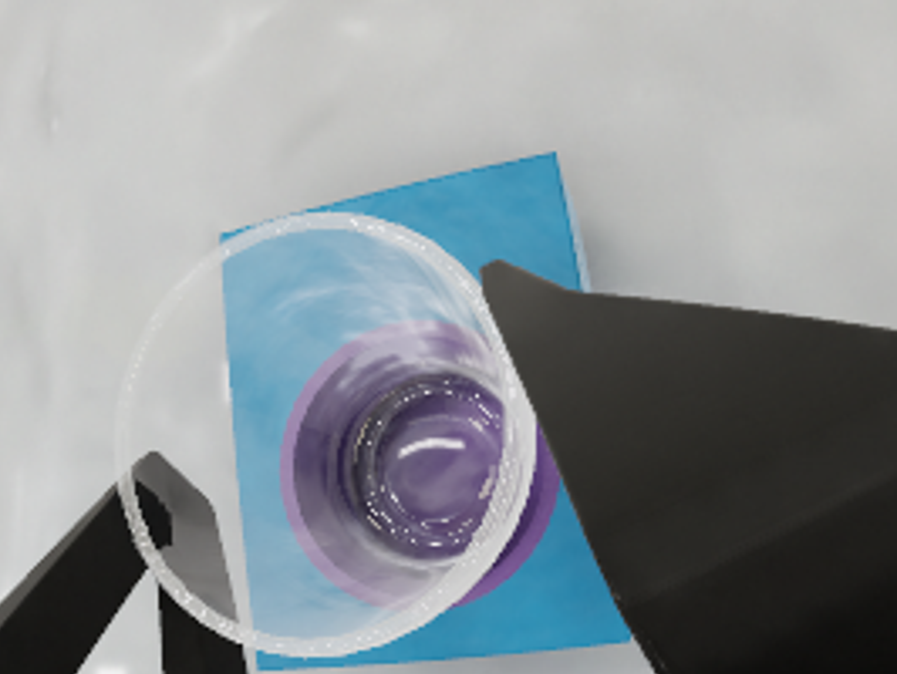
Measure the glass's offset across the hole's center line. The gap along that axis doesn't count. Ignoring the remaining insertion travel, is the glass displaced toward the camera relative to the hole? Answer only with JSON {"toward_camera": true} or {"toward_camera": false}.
{"toward_camera": true}
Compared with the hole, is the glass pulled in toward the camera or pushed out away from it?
Pulled in
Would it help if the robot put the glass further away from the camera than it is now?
Yes
